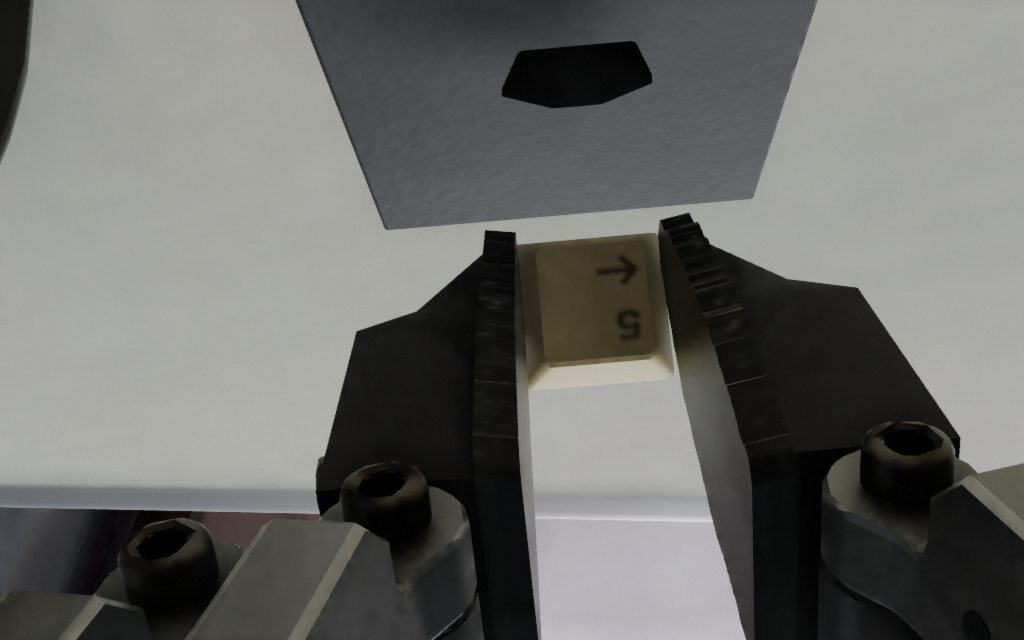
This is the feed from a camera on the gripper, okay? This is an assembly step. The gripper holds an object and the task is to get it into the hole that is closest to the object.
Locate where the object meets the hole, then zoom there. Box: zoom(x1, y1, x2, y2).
zoom(260, 10, 770, 520)
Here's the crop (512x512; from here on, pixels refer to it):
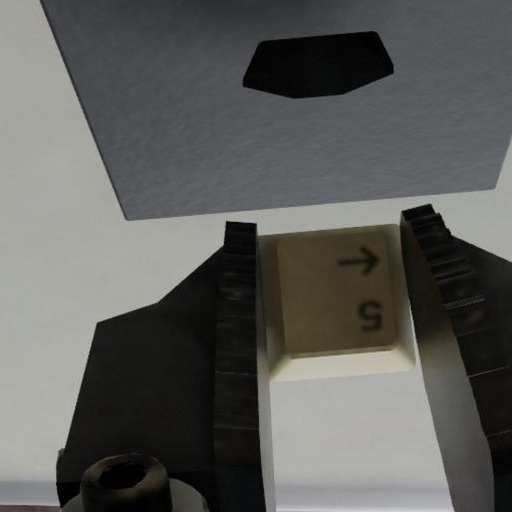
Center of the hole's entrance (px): (318, 67)
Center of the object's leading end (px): (326, 225)
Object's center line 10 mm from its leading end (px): (334, 309)
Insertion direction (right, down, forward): [-0.07, -0.94, 0.32]
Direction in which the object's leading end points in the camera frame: [-0.08, -0.96, 0.27]
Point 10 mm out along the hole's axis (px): (325, 143)
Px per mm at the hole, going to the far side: 4.2
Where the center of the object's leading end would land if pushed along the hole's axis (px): (311, 65)

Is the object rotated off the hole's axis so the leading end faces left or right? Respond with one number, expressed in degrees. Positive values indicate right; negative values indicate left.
0

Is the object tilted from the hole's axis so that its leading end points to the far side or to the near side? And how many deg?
3 deg to the near side

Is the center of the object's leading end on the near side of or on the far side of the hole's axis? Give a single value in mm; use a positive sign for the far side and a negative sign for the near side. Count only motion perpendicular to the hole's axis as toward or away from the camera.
-1

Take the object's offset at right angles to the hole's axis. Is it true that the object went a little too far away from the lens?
No
